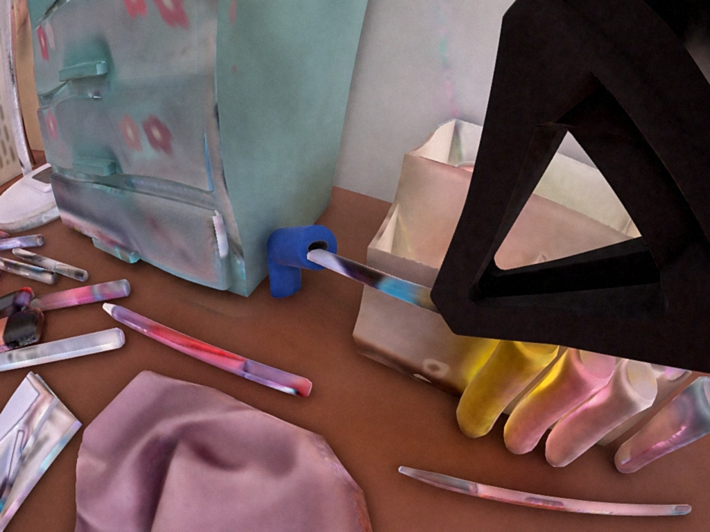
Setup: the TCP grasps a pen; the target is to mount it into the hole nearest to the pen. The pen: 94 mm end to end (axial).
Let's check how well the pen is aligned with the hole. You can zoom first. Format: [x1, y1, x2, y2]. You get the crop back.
[260, 200, 360, 300]
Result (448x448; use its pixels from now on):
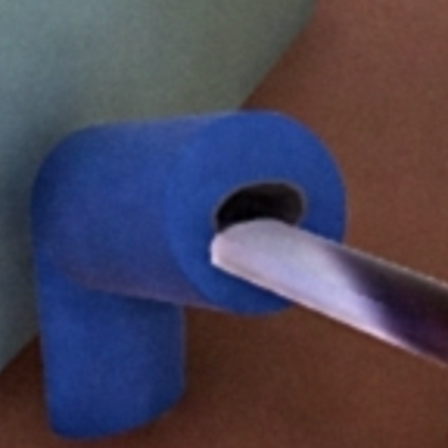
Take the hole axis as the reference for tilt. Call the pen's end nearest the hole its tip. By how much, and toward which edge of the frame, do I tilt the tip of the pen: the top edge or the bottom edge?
10° toward the bottom edge
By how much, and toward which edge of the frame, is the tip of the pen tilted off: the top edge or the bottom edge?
10° toward the top edge
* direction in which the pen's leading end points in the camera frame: [-0.68, -0.25, 0.69]
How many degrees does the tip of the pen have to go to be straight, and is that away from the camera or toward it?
11°, away from the camera
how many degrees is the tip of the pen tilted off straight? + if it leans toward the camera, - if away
+11°
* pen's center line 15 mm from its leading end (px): [335, 276]
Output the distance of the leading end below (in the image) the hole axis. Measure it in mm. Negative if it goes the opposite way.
2.7
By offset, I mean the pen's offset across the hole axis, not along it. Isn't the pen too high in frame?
No
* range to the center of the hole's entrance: 14.8 cm
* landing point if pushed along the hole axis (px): [230, 238]
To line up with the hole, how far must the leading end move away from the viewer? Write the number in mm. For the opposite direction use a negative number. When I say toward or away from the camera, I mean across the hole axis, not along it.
3.1
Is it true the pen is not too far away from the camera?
Yes
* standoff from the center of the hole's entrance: 1.4 mm
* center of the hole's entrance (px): [260, 213]
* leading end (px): [237, 239]
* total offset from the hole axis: 4.1 mm
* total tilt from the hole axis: 15 deg
